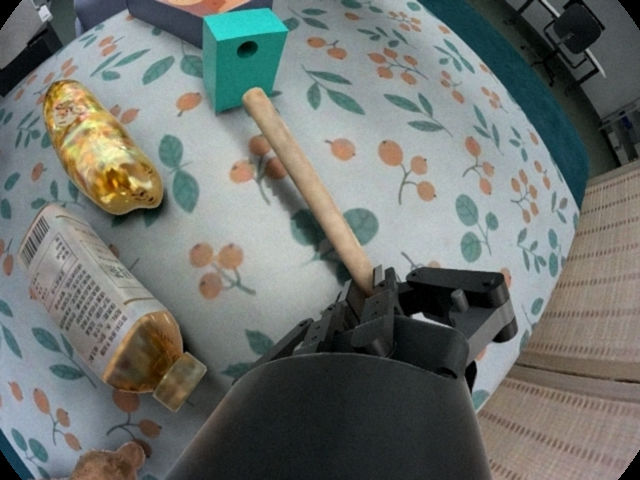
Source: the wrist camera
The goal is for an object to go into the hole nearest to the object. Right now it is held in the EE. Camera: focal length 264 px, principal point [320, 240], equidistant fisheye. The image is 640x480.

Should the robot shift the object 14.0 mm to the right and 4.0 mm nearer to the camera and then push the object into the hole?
No. Tilt the object's rear end 2° to the left and 14° nearer to the camera, pivoting on its leading end. Then make that move, and guide it straight in.
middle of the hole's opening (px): [247, 49]
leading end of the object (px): [249, 91]
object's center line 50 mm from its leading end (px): [287, 150]
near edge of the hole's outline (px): [243, 43]
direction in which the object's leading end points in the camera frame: [-0.53, -0.83, -0.17]
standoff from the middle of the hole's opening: 34.8 mm
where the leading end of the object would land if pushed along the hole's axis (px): [232, 62]
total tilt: 14°
